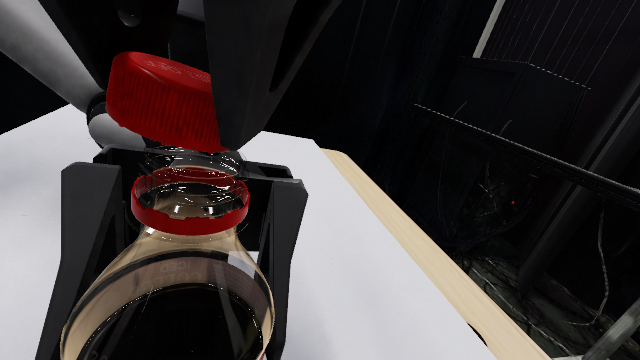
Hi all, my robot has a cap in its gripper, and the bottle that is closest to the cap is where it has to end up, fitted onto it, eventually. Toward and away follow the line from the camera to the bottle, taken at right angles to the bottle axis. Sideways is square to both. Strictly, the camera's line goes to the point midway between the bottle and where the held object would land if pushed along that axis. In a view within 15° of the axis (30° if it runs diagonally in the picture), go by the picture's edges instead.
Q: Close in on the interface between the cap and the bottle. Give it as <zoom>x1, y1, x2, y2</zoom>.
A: <zoom>10, 0, 310, 300</zoom>
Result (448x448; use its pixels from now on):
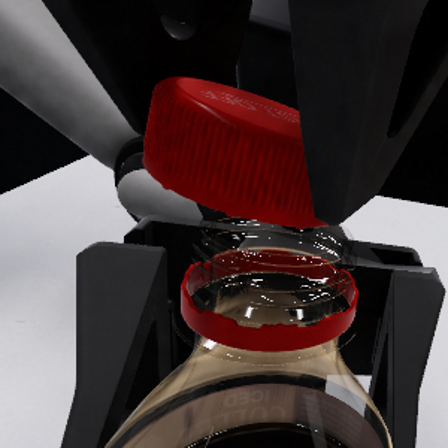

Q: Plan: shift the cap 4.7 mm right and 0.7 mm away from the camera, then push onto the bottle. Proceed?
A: Not yet. Tilt the cap's top 9 deg left, pivoting on its lower end. Then make that move, and slide it straight on.

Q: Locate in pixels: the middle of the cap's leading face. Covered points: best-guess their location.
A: (255, 187)

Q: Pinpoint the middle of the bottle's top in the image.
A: (282, 228)

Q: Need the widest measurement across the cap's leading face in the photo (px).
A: 210

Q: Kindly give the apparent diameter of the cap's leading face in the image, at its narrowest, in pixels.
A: 60

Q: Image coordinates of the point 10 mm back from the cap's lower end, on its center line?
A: (269, 129)

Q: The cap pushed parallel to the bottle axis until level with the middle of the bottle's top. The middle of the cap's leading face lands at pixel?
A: (252, 226)
